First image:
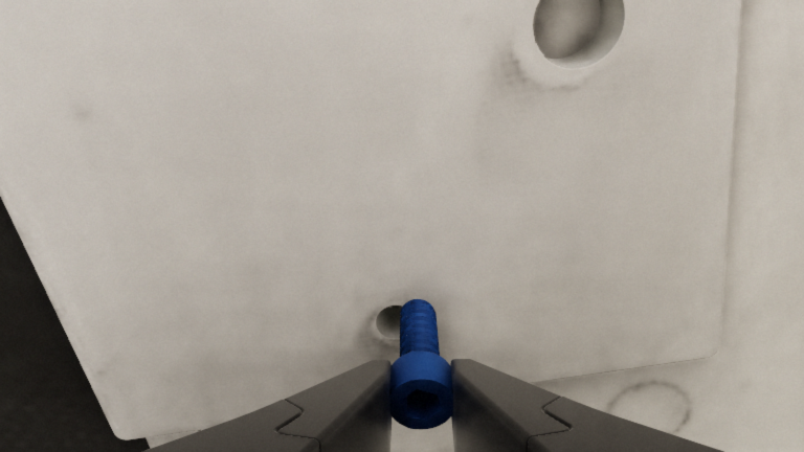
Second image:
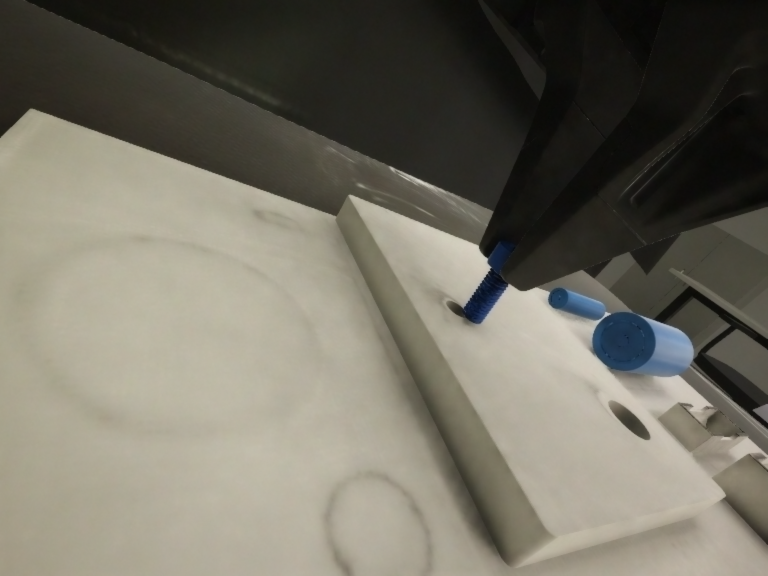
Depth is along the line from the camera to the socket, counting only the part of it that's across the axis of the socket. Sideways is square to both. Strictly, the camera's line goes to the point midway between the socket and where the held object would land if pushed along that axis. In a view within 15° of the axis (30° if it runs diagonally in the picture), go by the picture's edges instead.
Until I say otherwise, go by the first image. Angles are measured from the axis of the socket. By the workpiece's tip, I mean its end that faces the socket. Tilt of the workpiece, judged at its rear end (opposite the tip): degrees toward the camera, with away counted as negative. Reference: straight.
-4°
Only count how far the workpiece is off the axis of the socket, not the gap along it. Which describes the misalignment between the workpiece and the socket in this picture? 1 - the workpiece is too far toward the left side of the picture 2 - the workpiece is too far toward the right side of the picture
2
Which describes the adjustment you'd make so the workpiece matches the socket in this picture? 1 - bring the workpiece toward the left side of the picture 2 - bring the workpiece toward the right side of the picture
1
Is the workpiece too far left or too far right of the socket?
right
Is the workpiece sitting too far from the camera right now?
No
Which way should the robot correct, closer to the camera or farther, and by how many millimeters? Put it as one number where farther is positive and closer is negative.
+3 mm
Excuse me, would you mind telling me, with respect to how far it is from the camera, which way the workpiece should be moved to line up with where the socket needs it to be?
Farther from the camera
